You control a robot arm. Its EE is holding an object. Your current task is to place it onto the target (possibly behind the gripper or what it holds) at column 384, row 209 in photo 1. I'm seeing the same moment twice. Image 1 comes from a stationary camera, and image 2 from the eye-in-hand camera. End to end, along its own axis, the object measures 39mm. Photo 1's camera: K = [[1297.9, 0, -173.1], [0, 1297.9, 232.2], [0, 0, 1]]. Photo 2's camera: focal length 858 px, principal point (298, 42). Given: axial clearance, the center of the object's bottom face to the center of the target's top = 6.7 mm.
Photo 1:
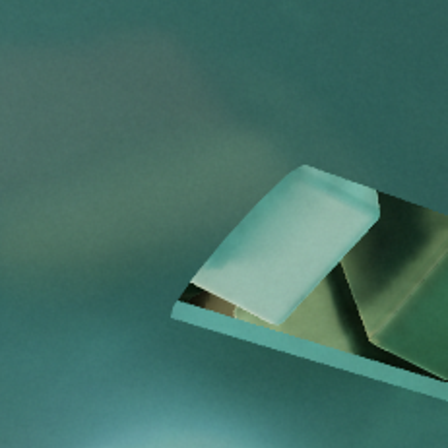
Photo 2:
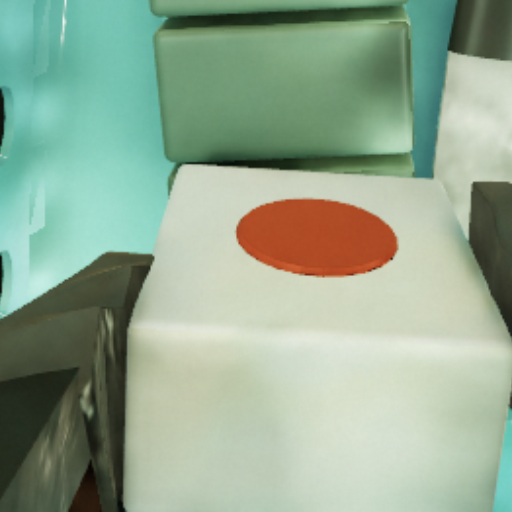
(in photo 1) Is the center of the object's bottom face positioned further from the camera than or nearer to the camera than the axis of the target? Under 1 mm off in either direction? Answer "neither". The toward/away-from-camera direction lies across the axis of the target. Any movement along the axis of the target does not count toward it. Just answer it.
further

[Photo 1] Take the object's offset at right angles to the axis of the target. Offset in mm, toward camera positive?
-3 mm

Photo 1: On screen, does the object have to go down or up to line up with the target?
Up

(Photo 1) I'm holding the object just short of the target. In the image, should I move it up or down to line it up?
up

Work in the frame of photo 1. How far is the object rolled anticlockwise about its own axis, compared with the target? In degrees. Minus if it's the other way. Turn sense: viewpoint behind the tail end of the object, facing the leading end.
-7

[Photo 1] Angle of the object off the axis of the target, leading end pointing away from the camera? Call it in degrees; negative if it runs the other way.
-3

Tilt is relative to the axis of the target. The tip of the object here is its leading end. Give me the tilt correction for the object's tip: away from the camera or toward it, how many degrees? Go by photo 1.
Away from the camera, 3°
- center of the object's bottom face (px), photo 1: (322, 196)
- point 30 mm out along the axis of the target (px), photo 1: (178, 106)
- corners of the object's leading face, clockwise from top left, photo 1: (361, 72), (385, 216), (278, 331), (272, 180)
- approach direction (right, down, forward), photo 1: [0.90, 0.43, 0.09]
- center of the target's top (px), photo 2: (293, 236)
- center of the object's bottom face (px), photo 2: (305, 238)
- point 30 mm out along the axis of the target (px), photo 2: (281, 361)
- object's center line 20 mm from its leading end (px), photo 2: (310, 320)
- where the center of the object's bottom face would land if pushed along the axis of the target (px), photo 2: (307, 217)
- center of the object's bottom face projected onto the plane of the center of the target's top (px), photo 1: (367, 218)
